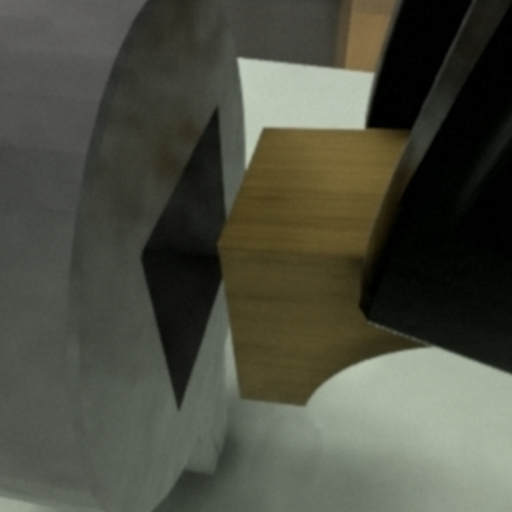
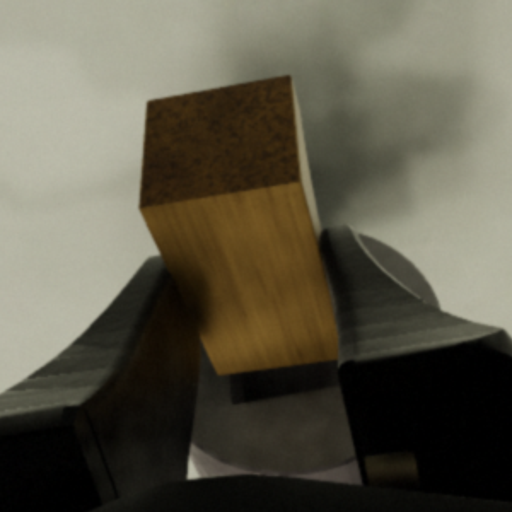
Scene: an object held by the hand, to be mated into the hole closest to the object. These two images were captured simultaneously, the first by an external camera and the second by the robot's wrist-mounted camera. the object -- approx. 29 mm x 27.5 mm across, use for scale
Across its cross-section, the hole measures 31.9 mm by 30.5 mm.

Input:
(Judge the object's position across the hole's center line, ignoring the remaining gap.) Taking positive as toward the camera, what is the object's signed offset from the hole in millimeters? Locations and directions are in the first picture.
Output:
-2.8 mm
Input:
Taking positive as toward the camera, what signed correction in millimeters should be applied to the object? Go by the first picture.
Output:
+2.8 mm
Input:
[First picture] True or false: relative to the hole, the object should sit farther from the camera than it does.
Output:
False
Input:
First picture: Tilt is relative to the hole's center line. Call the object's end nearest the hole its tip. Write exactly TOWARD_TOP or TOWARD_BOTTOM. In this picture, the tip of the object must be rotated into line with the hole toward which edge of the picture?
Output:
TOWARD_TOP
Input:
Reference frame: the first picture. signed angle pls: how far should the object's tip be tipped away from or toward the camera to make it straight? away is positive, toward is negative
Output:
-2°
